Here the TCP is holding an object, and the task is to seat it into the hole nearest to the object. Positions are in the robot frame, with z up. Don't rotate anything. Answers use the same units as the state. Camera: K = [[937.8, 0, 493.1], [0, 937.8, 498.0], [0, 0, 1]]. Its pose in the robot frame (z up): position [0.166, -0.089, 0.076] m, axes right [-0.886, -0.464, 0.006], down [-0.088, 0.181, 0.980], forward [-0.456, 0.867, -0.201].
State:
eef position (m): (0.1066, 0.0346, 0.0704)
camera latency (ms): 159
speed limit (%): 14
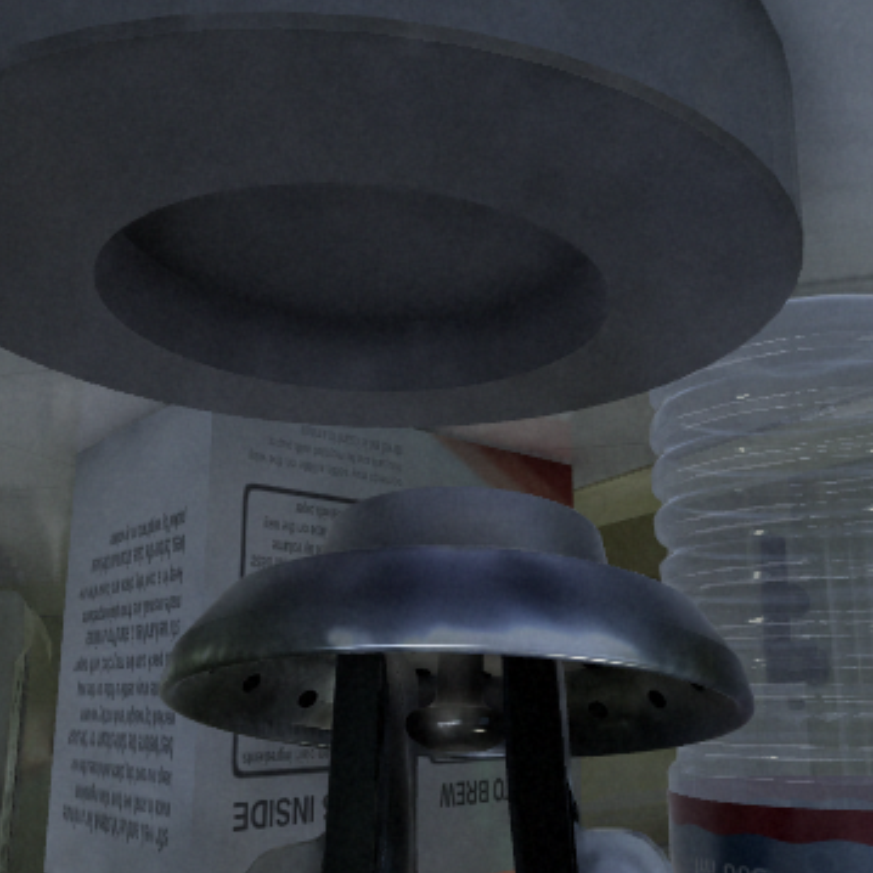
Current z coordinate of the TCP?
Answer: 0.0704 m

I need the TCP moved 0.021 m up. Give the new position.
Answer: (0.1066, 0.0346, 0.0914)

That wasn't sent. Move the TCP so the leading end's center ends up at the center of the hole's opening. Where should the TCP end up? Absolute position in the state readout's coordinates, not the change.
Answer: (0.1235, 0.0347, 0.0381)
